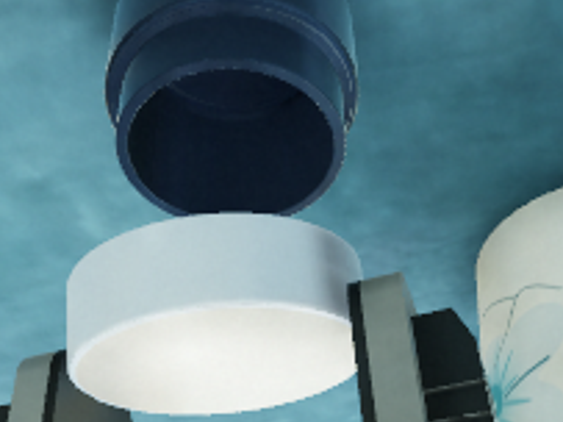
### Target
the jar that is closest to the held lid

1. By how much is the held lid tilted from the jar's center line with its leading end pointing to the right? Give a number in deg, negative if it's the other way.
-6

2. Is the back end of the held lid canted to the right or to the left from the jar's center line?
Right

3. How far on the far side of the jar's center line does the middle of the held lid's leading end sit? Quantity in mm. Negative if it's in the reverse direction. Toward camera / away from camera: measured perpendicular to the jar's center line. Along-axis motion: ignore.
0.0

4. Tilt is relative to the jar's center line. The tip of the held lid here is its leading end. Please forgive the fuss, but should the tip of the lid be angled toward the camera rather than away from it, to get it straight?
No

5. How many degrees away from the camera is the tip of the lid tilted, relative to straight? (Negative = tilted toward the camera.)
-12°
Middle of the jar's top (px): [231, 151]
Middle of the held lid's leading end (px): [215, 285]
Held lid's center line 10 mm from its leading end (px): [221, 353]
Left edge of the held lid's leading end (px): [68, 295]
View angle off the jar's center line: 44 deg
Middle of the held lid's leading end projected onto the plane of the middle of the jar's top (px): [220, 151]
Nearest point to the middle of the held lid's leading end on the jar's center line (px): [228, 286]
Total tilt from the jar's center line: 14 deg
